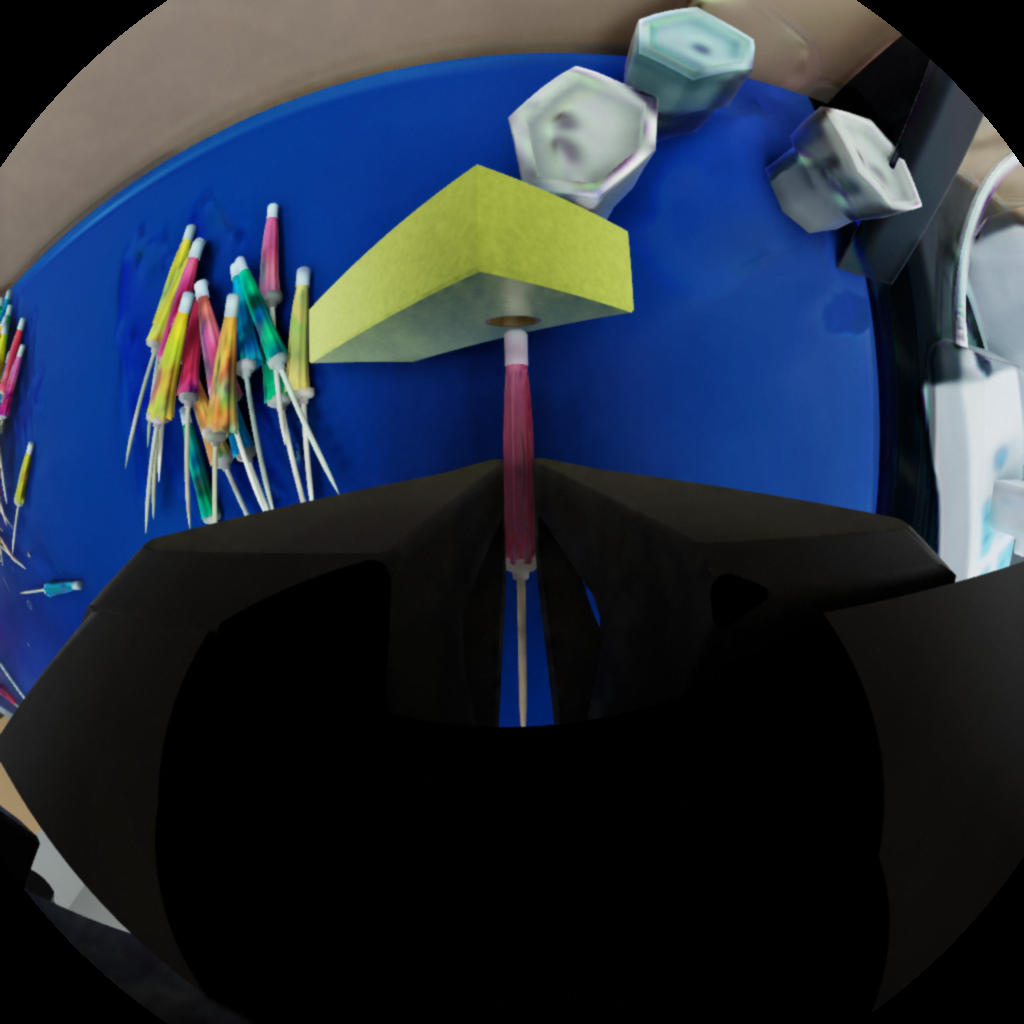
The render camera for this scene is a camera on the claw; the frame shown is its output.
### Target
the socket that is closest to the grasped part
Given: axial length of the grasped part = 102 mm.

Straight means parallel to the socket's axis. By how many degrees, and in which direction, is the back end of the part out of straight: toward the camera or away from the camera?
4.2°, toward the camera
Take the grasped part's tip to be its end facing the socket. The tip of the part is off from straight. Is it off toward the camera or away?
away
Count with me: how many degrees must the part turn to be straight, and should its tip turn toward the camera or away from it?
4.2 degrees, toward the camera.
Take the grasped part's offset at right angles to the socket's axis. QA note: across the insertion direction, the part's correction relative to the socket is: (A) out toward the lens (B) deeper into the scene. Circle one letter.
A
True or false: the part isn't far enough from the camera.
False
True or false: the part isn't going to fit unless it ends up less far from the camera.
True
